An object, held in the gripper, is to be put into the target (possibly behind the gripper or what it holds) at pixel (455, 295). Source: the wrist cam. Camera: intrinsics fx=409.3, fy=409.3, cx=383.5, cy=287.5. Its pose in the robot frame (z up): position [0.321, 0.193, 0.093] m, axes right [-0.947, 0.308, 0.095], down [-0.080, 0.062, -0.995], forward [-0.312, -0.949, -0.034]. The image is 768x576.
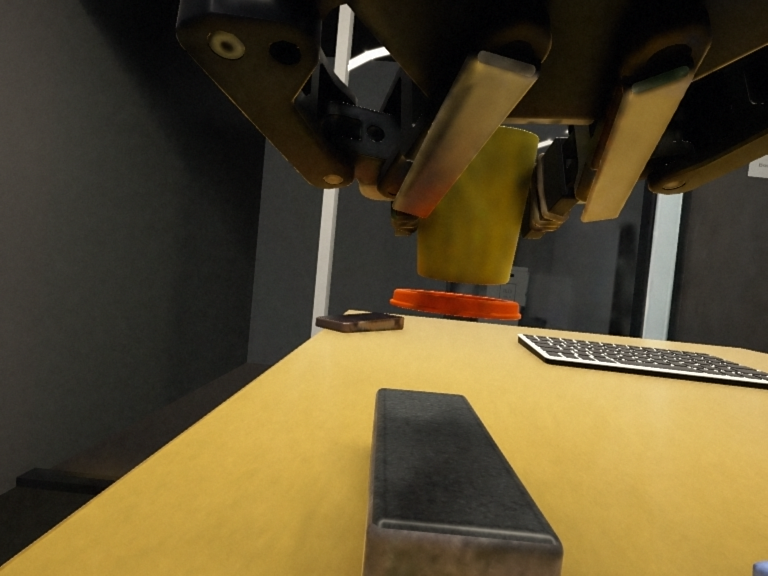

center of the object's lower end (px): [462, 277]
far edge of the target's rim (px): [455, 294]
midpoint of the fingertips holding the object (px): [467, 215]
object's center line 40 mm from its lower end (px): [472, 175]
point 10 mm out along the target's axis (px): [457, 271]
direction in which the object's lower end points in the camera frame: [-0.08, 0.99, 0.15]
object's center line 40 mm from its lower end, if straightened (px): [472, 178]
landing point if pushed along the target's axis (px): [460, 296]
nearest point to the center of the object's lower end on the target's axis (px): [457, 277]

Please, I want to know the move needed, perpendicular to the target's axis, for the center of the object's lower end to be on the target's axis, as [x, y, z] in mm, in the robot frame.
[1.6, -1.0, 0.0]

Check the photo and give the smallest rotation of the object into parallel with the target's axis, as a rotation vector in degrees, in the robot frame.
[6, -3, 0]

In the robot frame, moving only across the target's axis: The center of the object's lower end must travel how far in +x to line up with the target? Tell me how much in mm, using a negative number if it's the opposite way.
+1.6

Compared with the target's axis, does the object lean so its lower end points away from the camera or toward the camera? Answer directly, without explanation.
away

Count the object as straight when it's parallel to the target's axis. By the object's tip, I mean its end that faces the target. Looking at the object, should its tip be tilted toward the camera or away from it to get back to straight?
toward
